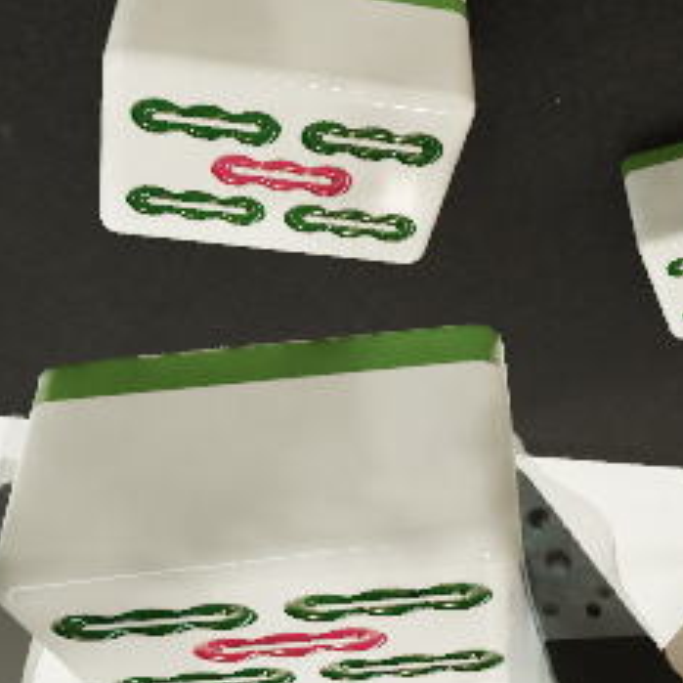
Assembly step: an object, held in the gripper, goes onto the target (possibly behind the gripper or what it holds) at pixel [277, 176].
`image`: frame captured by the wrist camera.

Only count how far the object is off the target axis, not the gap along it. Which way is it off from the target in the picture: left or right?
Right

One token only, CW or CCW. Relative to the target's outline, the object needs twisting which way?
CW

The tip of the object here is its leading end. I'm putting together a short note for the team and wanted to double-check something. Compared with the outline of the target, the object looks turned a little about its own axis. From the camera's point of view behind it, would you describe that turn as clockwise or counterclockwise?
Counterclockwise

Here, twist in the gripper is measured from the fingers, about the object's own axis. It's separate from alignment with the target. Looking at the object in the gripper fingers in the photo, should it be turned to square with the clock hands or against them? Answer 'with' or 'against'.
with

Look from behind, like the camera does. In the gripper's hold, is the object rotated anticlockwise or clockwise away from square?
It's rotated anticlockwise by 8 degrees.

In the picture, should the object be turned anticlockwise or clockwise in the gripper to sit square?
clockwise
